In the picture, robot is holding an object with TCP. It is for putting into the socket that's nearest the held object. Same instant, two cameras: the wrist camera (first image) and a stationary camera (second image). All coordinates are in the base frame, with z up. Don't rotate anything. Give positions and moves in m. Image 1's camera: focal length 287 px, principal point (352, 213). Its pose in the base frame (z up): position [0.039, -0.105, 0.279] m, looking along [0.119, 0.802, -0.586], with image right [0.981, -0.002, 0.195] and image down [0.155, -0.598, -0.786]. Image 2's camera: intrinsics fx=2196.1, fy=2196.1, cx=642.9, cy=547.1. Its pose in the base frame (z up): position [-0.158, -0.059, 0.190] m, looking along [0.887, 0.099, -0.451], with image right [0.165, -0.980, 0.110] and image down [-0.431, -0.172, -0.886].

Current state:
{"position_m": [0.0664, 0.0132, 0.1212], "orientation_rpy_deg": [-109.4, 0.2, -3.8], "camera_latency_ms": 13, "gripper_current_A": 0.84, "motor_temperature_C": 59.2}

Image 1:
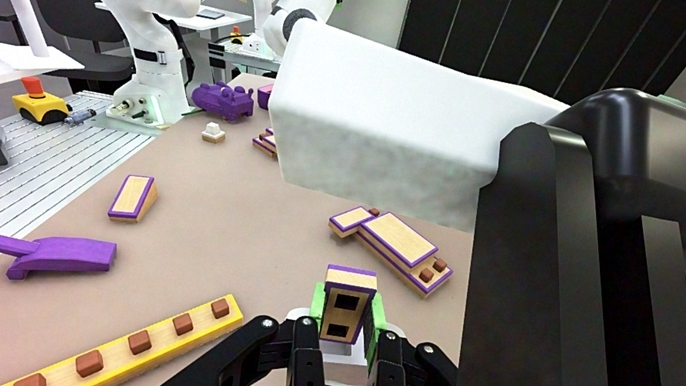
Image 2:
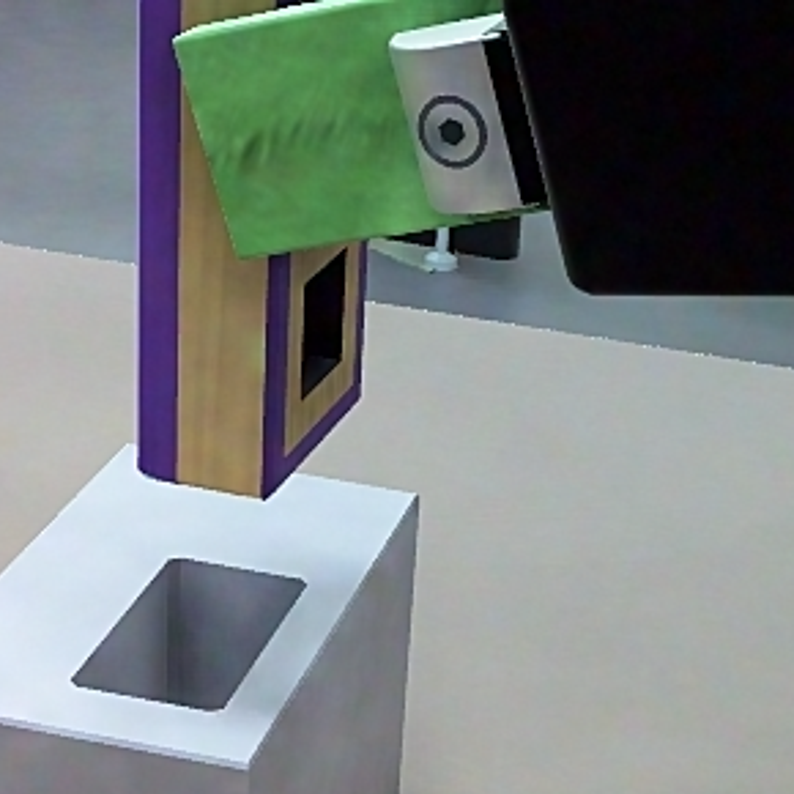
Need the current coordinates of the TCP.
[0.0664, 0.0132, 0.1212]
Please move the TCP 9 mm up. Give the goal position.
[0.0664, 0.0132, 0.1302]
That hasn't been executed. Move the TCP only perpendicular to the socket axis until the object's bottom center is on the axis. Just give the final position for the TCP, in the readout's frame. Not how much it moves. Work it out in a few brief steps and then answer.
Now at [0.0664, 0.0132, 0.1212]
Move by [0.0009, 0.0070, 0.0000]
x: 0.0664 + 0.0009 = 0.0673
y: 0.0132 + 0.0070 = 0.0202
z: 0.1212 + 0.0000 = 0.1212
Final answer: [0.0673, 0.0202, 0.1212]
